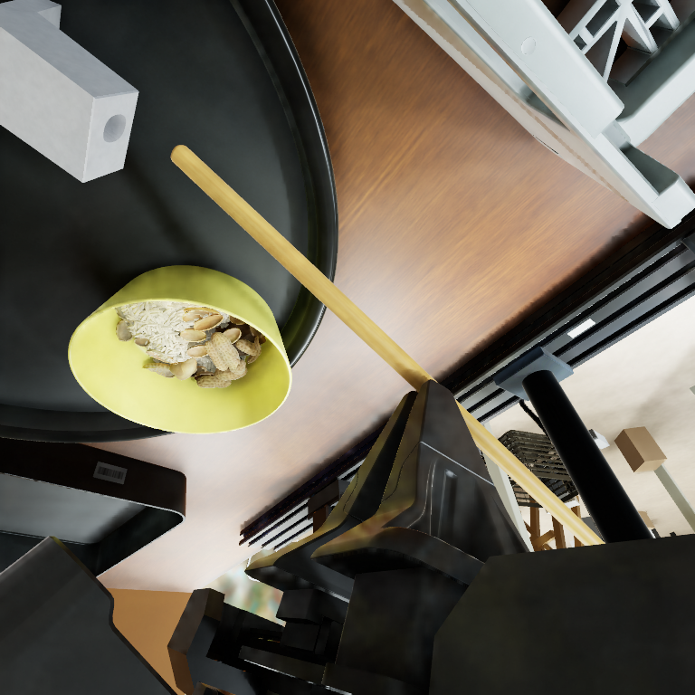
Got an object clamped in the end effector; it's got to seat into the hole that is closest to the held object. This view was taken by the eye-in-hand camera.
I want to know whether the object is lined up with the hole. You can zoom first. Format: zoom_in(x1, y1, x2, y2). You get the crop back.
zoom_in(60, 40, 280, 260)
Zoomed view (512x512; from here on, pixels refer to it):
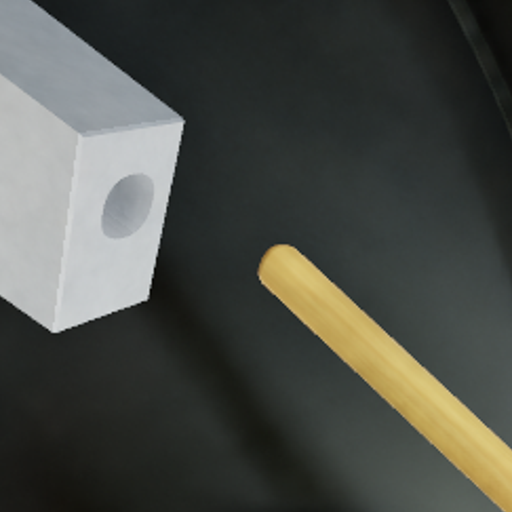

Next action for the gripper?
Tilt the object's rear end 6° up in the image and 8° farther from the camera, pivoting on its leading end. Shift the object 0.0066 m down in the image and 0.0029 m farther from the camera. Then push it straight in.

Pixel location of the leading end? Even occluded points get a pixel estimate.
(272, 260)

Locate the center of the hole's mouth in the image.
(128, 206)

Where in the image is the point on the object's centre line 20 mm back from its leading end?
(372, 353)

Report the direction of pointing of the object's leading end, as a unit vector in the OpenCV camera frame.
[-0.73, -0.68, -0.06]

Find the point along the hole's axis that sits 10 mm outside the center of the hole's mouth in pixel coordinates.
(187, 251)

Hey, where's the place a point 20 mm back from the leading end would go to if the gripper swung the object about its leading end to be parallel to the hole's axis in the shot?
(385, 346)

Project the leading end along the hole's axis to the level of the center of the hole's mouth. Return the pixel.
(142, 161)

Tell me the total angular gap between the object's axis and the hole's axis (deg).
10

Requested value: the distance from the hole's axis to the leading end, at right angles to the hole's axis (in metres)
0.0072
